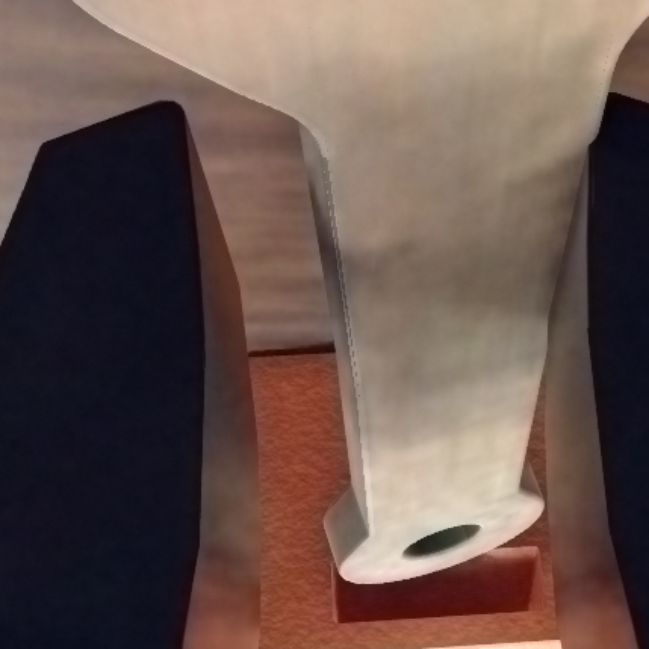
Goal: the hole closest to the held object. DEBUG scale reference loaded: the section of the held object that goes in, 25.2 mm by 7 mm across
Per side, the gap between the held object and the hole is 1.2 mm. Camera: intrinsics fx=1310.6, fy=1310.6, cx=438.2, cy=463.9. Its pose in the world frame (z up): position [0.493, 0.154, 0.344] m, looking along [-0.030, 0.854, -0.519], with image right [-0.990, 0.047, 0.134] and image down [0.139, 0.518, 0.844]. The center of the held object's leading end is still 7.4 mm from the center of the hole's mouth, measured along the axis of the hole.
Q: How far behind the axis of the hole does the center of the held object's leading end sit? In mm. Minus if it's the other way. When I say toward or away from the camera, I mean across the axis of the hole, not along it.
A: 2
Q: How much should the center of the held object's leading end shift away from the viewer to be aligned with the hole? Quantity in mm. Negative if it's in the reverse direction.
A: -2
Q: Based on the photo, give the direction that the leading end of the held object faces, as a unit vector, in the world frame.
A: [0.03, 0.98, -0.21]
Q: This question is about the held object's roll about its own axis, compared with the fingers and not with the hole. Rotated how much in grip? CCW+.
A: +17°
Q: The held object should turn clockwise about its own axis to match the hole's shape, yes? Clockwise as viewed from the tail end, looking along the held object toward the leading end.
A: Yes
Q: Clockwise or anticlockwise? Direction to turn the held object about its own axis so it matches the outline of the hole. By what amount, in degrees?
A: 14° clockwise
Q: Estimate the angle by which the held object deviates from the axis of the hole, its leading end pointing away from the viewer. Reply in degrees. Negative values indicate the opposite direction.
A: 12
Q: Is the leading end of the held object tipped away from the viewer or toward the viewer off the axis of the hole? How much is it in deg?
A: 12° away
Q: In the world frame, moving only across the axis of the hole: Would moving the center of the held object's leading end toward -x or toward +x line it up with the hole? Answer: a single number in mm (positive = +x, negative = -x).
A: -1
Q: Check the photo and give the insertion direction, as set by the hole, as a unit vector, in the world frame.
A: [0.07, 1.00, 0.00]
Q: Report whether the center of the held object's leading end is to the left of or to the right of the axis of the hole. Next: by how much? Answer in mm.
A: 1 mm left
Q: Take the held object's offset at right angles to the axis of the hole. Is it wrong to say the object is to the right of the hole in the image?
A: Yes
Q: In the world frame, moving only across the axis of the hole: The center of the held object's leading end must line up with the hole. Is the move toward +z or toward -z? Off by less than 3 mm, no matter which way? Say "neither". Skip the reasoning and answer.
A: neither
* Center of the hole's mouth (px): [438, 584]
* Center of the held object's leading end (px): [432, 545]
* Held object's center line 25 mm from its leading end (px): [435, 481]
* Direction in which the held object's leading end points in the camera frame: [-0.01, 0.33, 0.94]
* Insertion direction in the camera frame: [-0.02, 0.53, 0.85]
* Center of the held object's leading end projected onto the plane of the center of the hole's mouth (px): [431, 571]
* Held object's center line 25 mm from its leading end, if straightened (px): [437, 437]
